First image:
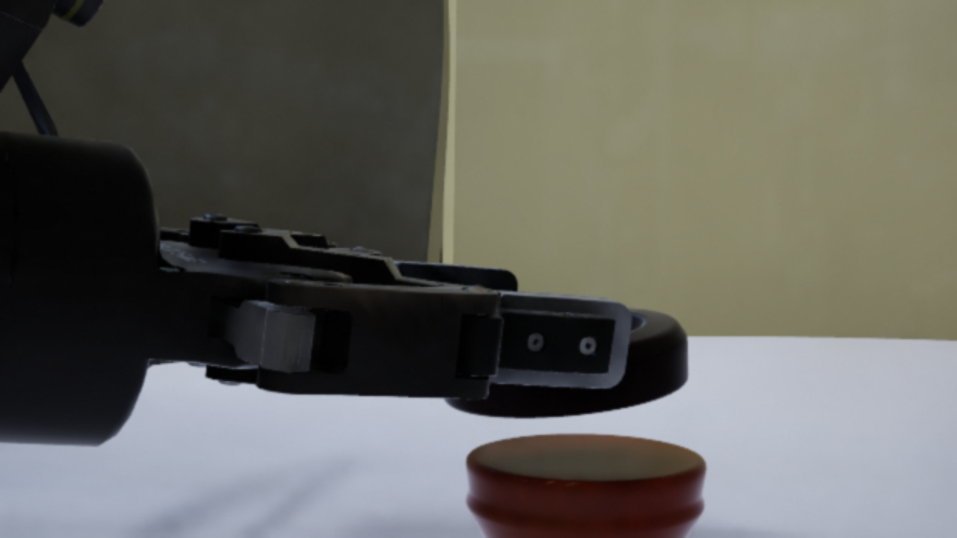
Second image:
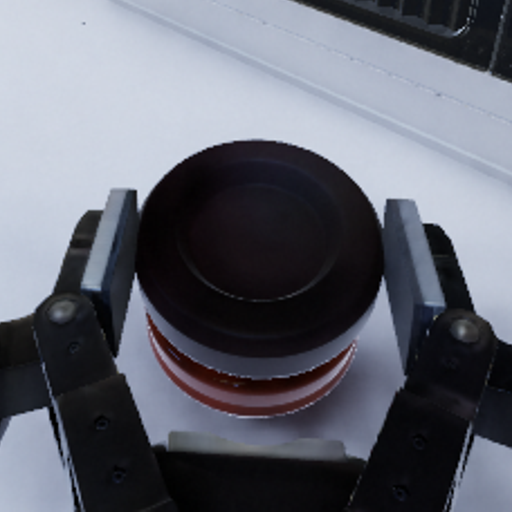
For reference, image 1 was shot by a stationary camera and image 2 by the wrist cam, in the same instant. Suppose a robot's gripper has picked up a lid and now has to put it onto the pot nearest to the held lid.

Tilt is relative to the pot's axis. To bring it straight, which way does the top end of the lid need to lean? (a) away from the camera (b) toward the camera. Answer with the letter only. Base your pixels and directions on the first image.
a
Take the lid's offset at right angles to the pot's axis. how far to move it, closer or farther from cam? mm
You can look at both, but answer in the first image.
farther, 3.9 mm
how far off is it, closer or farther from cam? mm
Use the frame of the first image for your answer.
closer, 3.9 mm
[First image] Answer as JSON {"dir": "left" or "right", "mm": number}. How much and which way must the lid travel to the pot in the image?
{"dir": "right", "mm": 5.8}
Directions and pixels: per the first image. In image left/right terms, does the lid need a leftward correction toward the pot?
No
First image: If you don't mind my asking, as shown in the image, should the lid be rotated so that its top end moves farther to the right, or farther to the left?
Its top end should move 6° farther to the right.
